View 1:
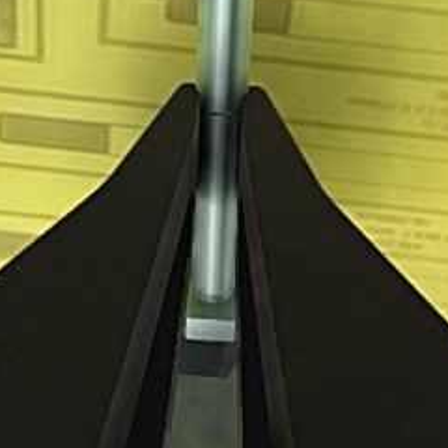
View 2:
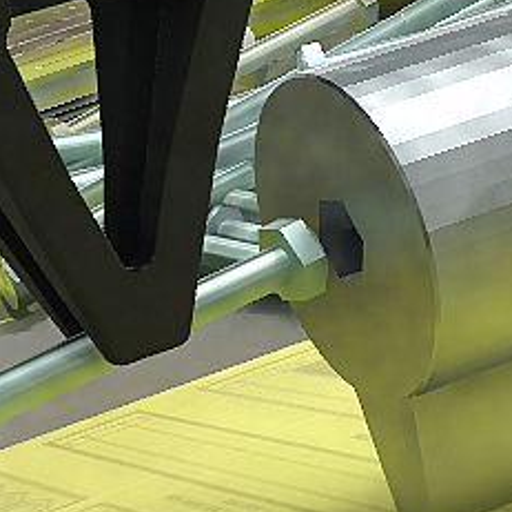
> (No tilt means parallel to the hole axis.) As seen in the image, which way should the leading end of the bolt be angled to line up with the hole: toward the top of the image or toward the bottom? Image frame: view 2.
bottom
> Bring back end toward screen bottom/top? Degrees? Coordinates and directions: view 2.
Toward screen top, 5°
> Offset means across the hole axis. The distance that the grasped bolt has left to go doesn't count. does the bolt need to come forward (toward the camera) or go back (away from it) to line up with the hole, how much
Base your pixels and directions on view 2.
forward, 0.6 mm
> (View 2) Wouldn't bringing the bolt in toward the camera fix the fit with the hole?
Yes
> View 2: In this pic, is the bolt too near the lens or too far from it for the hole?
Too far
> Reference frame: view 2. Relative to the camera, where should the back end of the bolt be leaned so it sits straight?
Away from the camera
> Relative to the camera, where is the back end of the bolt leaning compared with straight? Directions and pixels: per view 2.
Toward the camera
